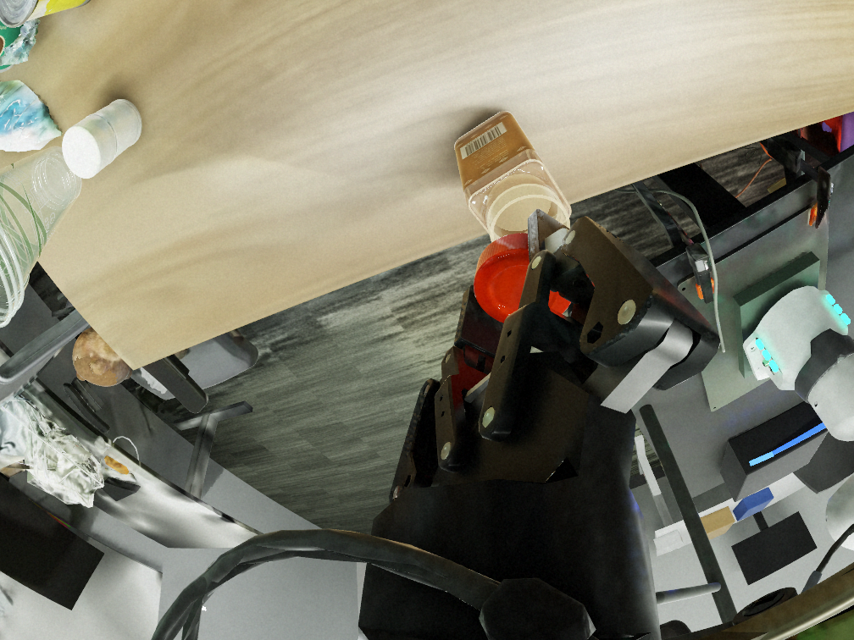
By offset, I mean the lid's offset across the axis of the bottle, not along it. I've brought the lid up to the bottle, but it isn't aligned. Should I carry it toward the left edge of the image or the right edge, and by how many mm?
The right edge, 9 mm
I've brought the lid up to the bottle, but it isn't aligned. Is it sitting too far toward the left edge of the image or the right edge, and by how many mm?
The left edge, 9 mm
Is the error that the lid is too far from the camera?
Yes
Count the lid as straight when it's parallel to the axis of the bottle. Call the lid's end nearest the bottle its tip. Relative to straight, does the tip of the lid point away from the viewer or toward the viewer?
away
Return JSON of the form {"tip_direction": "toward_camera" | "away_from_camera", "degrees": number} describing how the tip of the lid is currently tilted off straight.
{"tip_direction": "away_from_camera", "degrees": 6}
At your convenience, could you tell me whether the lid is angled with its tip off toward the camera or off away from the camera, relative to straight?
Away
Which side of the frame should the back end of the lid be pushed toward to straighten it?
Right
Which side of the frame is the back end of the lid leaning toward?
Left
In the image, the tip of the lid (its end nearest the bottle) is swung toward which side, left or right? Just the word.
right
